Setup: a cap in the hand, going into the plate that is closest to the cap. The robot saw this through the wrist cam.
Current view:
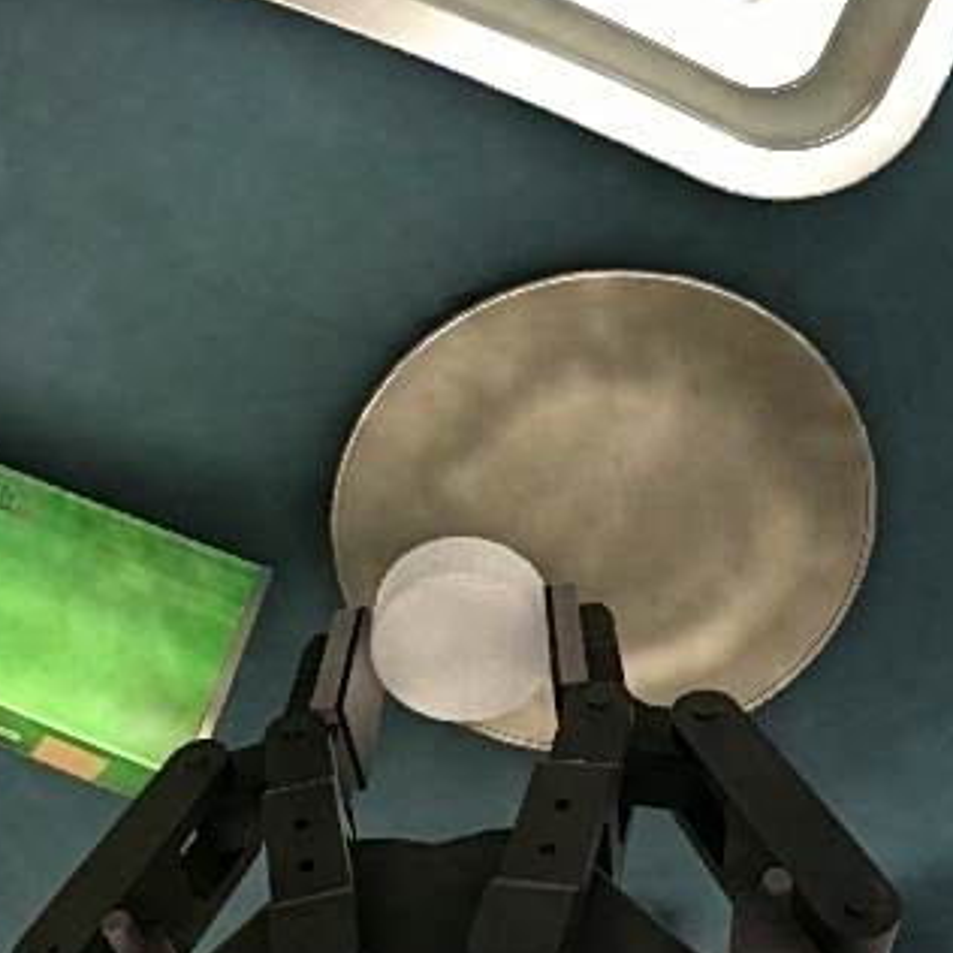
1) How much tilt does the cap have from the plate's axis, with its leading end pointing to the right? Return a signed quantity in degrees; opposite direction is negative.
1
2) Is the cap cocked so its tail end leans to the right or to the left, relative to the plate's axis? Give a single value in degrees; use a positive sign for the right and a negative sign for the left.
-1
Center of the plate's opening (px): (610, 547)
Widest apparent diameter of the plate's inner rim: 532 px
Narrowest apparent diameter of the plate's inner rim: 462 px
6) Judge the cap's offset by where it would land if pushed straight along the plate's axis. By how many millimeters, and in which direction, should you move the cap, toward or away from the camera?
5.0 mm toward the camera
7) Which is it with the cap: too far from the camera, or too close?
Too far from the camera, 5.0 mm.
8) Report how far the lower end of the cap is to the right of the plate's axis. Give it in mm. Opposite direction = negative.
-35.2
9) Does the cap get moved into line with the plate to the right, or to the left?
right
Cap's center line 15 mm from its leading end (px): (460, 650)
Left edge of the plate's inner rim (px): (343, 566)
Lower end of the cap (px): (463, 612)
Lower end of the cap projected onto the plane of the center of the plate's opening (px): (465, 575)
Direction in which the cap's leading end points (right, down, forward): [0.11, -0.50, 0.86]
